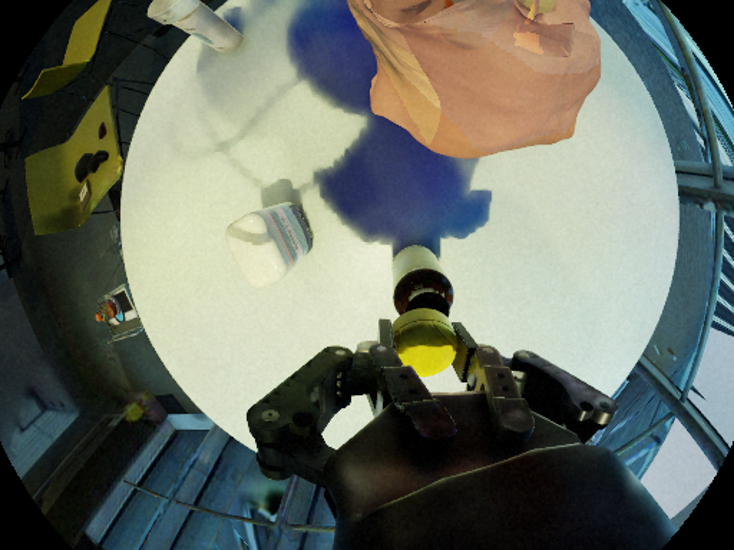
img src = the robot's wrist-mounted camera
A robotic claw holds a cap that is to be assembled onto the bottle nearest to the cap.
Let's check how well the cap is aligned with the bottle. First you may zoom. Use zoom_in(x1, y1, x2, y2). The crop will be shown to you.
zoom_in(340, 250, 490, 400)
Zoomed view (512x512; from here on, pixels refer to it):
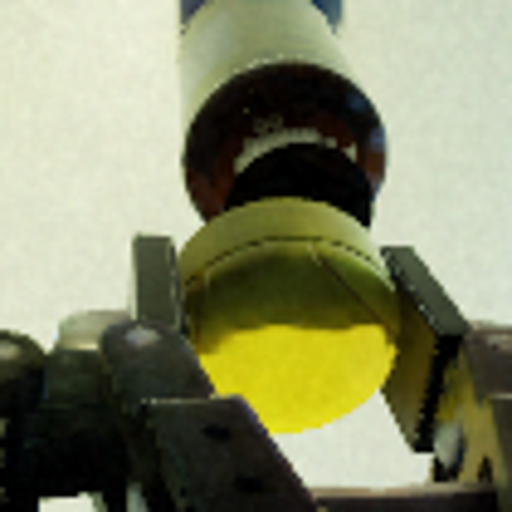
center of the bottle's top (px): (299, 213)
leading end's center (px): (275, 292)
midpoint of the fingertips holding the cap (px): (268, 290)
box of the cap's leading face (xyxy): [164, 198, 383, 373]
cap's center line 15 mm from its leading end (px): (285, 349)
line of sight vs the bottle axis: 28°
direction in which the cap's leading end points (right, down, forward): [0.05, -0.44, 0.90]
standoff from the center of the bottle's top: 33.7 mm
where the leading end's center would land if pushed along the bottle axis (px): (259, 205)
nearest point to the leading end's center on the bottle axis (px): (322, 299)
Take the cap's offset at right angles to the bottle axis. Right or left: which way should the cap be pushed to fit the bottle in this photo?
It should be pushed to the right.
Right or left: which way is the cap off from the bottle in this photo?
It's off to the left.
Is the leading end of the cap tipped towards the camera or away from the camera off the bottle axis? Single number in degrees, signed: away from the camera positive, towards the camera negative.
-7
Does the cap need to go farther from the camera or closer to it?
Farther from the camera, by 3.9 mm.
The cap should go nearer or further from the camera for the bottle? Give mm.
Further, 3.9 mm.
